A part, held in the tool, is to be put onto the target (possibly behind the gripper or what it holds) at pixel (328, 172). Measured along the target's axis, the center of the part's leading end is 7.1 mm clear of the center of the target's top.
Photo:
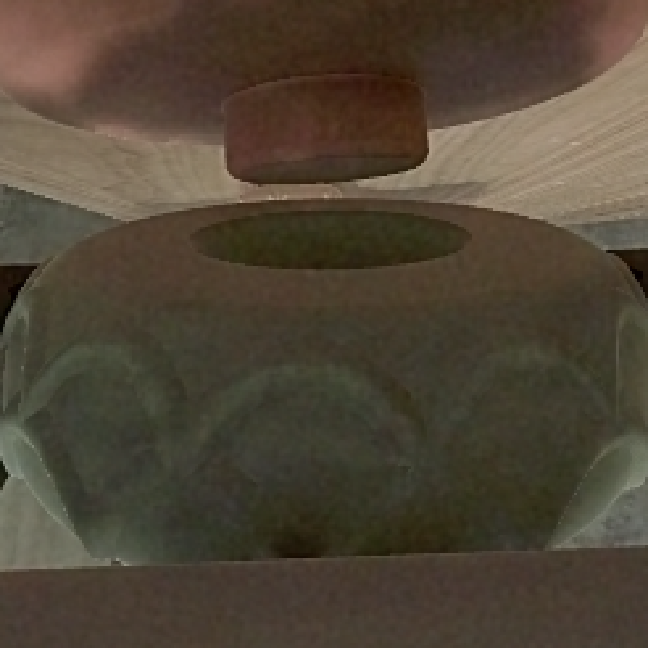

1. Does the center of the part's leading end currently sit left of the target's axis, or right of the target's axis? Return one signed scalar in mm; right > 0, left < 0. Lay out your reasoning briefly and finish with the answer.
Leading end at (330, 233), target at (328, 172)
Gap along the axis ≈ 7.1 mm
Pushed straight on, it lands at (326, 168)
Its miss has a component of 2.6 px left
Scale that way ≈ 8.09 px/mm
Offset = 2.6 / 8.09 = 0.3 mm
So: -0.3
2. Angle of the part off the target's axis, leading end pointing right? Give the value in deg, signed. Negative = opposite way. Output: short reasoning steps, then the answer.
Leading end at (330, 233)
20 mm back along its center line: (331, 438)
If it were straight, that would be at (343, 454)
The difference has a component of 11.4 px left
At about 9.62 px/mm, that's 11.4 / 9.62 = 1.2 mm
Its back end leans asin(1.2 / 20) = 3° that way, so its leading end points right
So: 3
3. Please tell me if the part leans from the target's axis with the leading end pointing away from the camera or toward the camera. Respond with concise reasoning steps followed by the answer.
If it were straight, the part would be seen about 87° from end-on
It's seen about 101° from end-on
Its back end leans 101 - 87 = 14° away from the camera, so its leading end points toward the camera
So: toward
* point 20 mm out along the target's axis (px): (340, 364)
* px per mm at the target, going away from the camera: 1.1
